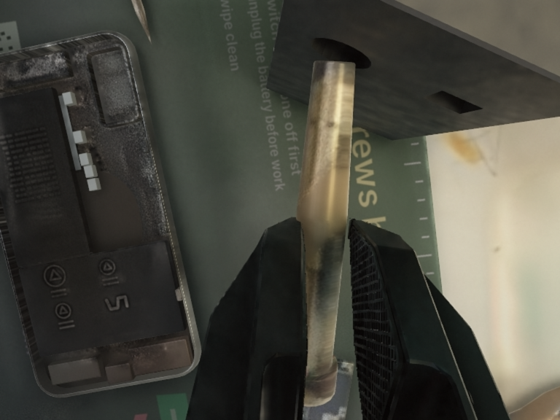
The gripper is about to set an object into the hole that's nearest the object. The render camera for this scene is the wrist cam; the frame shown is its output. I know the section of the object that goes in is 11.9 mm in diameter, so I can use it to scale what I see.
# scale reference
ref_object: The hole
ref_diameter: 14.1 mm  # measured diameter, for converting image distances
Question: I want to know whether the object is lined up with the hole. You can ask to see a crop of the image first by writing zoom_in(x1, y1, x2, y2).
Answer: zoom_in(170, 0, 480, 310)
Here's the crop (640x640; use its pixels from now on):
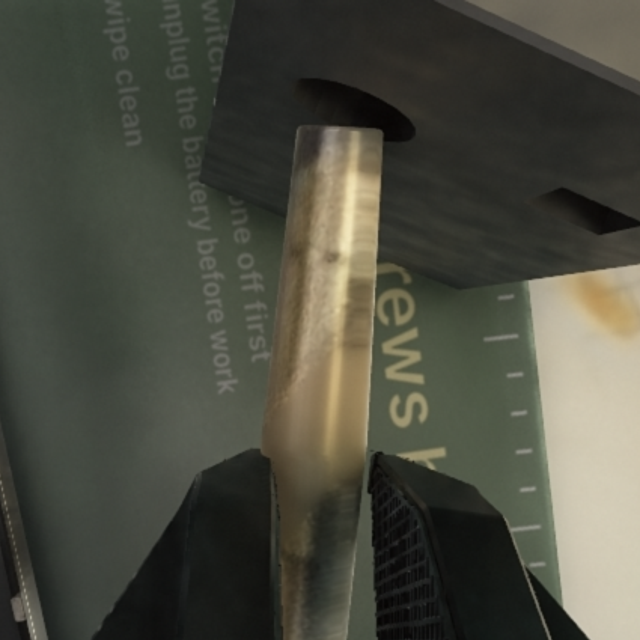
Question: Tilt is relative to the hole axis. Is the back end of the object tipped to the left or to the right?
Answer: right
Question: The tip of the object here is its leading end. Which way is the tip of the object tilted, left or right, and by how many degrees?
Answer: Left, 18.0 degrees
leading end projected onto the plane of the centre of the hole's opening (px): [347, 109]
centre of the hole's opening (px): [352, 111]
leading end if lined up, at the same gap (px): [345, 129]
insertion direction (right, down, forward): [0.37, -0.93, -0.09]
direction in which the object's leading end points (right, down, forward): [0.05, -0.95, -0.32]
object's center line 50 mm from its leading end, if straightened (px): [168, 559]
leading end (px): [340, 127]
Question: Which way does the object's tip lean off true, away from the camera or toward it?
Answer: Toward
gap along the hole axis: 2 mm
